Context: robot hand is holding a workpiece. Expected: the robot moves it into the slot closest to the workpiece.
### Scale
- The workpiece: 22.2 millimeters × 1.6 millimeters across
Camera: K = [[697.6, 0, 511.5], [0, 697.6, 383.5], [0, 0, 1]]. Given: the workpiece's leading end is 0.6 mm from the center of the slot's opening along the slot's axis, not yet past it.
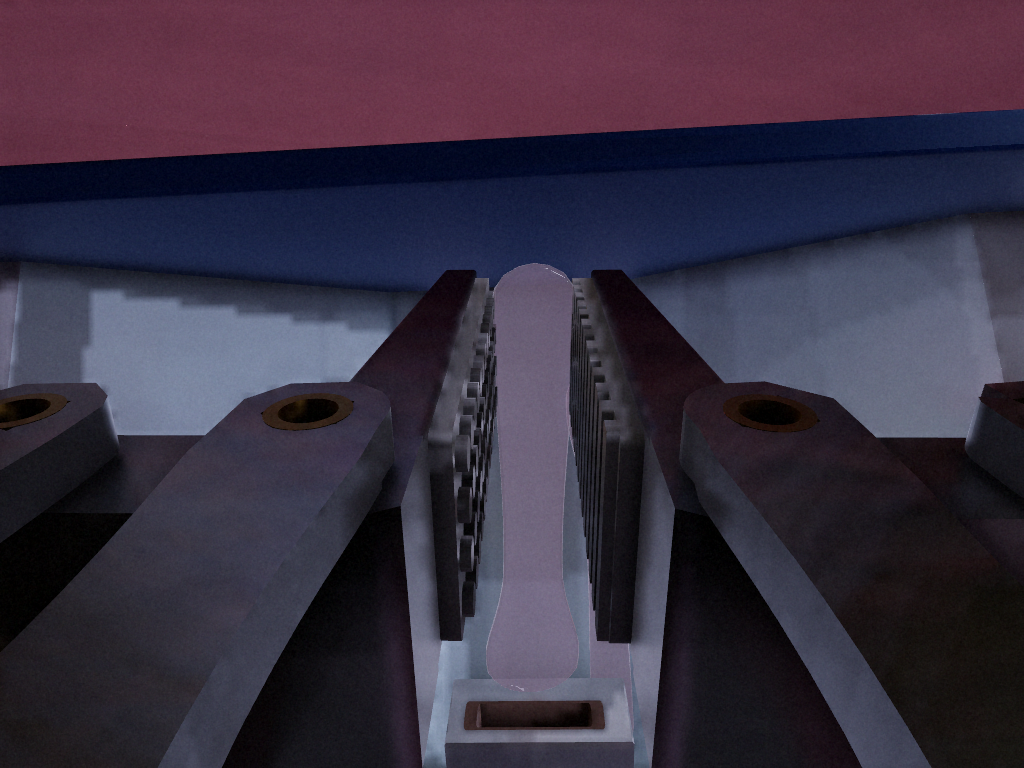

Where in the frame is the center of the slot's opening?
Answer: [534, 714]
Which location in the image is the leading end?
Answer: [532, 689]
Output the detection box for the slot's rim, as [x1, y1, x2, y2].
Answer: [475, 702, 592, 727]
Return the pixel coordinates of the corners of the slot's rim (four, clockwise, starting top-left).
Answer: [478, 703], [590, 702], [592, 726], [475, 727]
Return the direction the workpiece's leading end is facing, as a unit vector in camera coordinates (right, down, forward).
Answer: [0.02, 0.77, 0.63]
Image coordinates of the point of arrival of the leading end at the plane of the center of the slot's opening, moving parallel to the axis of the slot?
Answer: [532, 691]
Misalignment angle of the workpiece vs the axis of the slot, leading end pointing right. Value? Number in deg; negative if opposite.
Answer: -1
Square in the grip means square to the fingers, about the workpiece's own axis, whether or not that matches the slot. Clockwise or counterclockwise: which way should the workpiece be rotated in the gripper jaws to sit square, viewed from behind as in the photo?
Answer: Clockwise
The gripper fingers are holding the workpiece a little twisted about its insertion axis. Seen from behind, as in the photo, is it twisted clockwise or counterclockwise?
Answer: Counterclockwise
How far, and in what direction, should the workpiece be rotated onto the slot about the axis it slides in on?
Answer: 4 degrees clockwise
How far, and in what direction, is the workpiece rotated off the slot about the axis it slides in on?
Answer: 4 degrees counterclockwise
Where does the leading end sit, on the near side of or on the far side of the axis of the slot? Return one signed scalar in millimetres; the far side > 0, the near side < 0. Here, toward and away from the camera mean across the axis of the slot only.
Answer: +7
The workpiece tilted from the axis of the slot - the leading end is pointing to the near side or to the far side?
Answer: far side
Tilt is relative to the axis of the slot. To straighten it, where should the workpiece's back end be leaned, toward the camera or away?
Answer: It should be leaned away from the camera.
